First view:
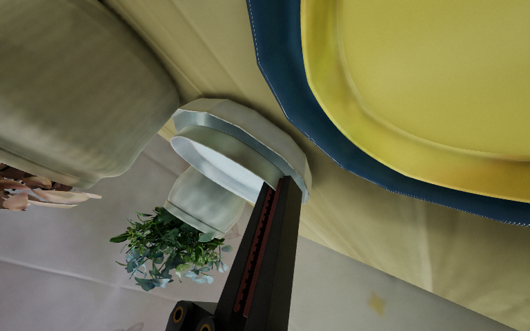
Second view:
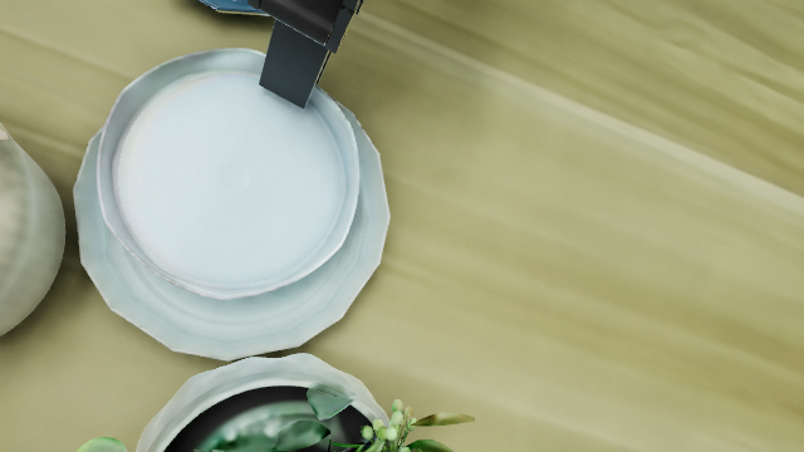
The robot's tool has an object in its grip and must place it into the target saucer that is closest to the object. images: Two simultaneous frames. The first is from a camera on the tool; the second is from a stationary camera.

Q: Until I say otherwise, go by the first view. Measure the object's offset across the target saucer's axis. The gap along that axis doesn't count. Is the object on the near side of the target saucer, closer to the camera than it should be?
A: Yes
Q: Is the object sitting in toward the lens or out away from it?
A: in
